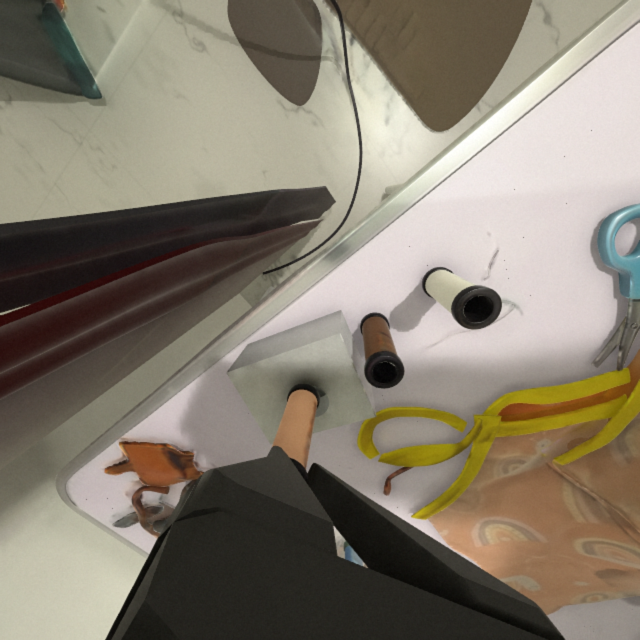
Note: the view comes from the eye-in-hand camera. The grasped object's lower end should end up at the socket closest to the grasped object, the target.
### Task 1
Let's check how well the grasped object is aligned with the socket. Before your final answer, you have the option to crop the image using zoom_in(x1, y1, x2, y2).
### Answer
zoom_in(250, 360, 380, 490)
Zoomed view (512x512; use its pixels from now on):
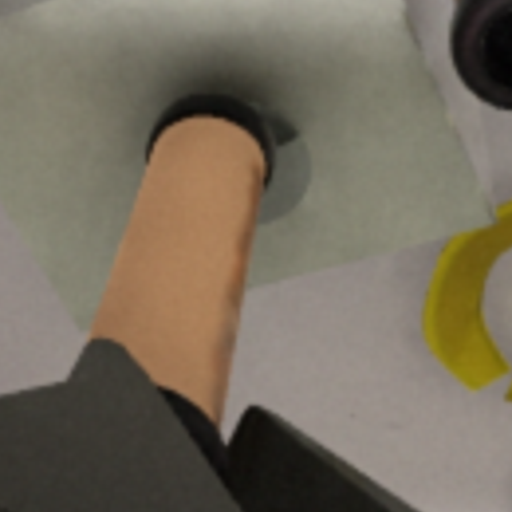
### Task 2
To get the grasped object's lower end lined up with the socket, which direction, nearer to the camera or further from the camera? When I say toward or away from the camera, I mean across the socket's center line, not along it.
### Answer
Further
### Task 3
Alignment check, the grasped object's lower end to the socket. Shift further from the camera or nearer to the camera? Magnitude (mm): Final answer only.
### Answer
Further, 3 mm
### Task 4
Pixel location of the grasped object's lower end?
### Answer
(213, 144)
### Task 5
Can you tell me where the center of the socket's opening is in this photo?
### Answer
(234, 165)
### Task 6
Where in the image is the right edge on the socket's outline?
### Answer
(311, 181)
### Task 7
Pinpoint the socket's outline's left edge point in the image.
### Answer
(158, 149)
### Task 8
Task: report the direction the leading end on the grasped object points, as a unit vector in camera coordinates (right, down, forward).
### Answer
[0.08, -0.36, 0.93]
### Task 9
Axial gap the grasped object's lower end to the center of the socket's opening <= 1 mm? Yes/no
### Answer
Yes
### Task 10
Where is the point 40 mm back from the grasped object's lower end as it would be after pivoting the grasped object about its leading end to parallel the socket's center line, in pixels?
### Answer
(162, 372)
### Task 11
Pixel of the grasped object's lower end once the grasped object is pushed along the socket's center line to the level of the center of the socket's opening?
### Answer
(213, 142)
